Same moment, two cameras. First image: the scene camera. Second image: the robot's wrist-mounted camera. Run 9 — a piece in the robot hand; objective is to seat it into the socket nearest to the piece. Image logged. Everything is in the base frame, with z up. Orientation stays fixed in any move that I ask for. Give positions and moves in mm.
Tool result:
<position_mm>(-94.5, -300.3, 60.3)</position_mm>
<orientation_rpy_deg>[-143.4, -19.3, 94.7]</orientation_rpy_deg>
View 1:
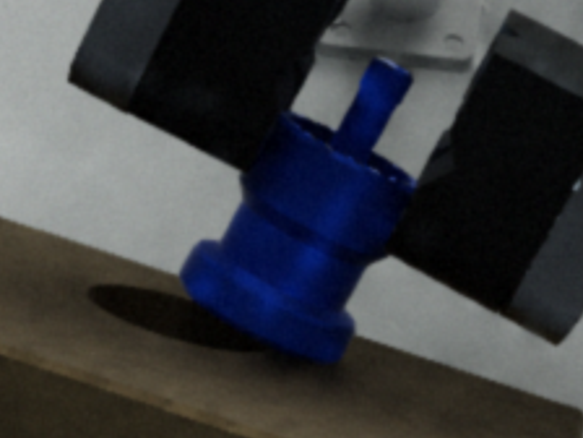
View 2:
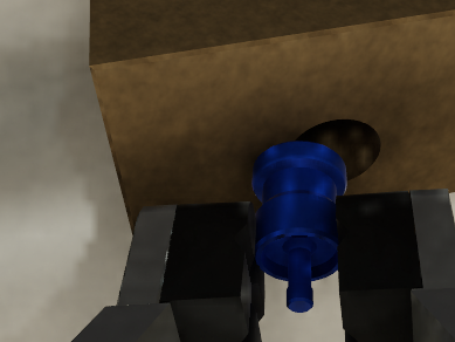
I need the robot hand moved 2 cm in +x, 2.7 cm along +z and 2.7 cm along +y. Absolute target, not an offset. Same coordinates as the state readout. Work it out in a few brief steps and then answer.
Now at (-94.5, -300.3, 60.3)
Move by (20.0, 27.0, 27.0)
x: -94.5 + 20.0 = -74.5
y: -300.3 + 27.0 = -273.3
z: 60.3 + 27.0 = 87.3
=> (-74.5, -273.3, 87.3)
